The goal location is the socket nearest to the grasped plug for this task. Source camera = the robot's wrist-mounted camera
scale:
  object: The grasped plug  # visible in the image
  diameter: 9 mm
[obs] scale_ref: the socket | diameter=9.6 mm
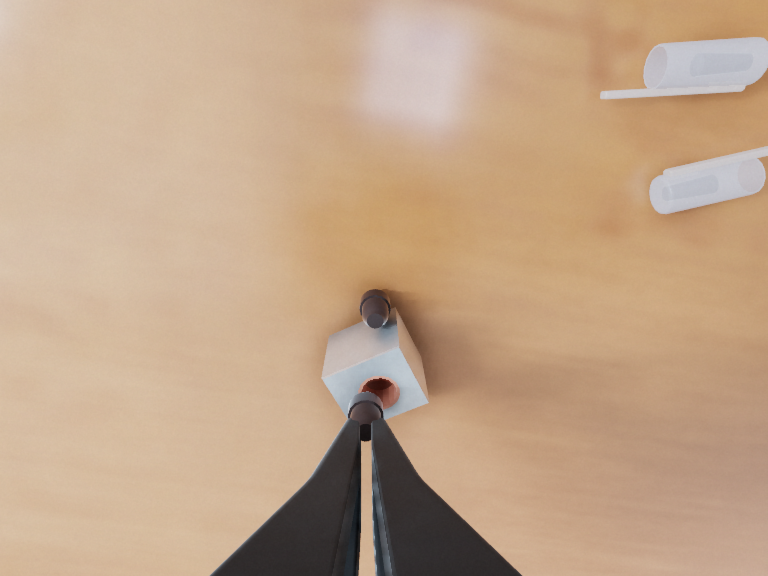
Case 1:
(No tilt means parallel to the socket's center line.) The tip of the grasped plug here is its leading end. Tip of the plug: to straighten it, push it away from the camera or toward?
Toward
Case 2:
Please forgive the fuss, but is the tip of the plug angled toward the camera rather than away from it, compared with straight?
No
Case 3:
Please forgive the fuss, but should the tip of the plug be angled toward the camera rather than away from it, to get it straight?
Yes
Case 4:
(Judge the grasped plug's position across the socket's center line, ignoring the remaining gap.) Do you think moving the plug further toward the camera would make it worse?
No
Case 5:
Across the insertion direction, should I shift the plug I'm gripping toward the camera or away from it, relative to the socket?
I should shift it toward the camera.
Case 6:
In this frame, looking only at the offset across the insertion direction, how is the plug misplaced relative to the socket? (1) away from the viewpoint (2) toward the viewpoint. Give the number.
1
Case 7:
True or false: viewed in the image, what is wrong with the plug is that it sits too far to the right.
False
